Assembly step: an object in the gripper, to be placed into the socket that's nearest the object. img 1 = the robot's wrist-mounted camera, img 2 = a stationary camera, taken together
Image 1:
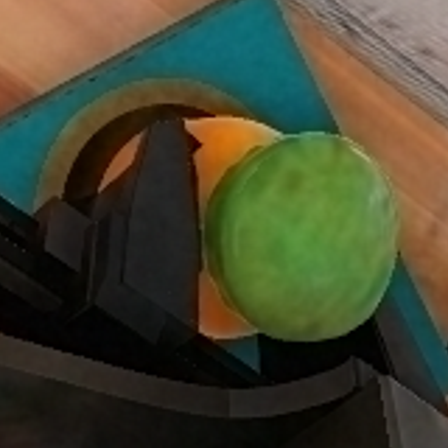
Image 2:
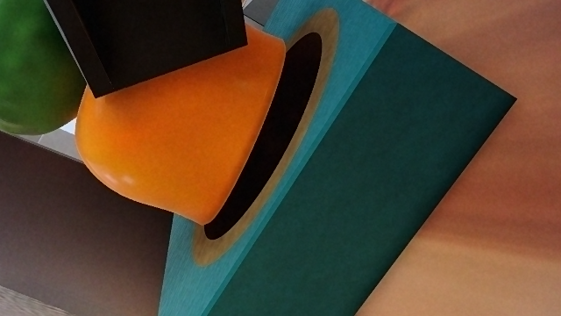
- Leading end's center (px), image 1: [183, 219]
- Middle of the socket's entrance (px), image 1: [168, 215]
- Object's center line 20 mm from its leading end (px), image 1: [240, 227]
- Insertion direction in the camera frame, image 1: [-0.35, 0.10, 0.93]
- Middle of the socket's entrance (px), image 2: [258, 134]
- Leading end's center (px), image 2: [244, 133]
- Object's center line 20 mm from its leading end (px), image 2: [141, 88]
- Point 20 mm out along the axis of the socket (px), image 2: [158, 81]
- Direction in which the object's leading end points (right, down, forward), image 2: [0.90, 0.39, 0.20]
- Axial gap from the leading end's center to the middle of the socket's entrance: 2.0 mm
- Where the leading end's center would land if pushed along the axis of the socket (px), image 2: [253, 138]
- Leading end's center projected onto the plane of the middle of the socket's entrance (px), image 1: [179, 219]
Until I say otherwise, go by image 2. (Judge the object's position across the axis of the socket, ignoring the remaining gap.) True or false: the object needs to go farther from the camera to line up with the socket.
False
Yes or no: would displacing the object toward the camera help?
Yes
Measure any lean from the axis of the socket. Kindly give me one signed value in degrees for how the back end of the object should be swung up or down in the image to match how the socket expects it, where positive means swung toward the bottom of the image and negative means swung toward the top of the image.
-4.1°
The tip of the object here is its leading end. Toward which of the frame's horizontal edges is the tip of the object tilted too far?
Toward the top edge
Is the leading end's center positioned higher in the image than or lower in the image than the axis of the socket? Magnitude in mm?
1.1 mm lower
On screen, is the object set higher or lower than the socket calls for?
lower
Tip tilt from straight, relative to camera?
4.6° toward the camera.
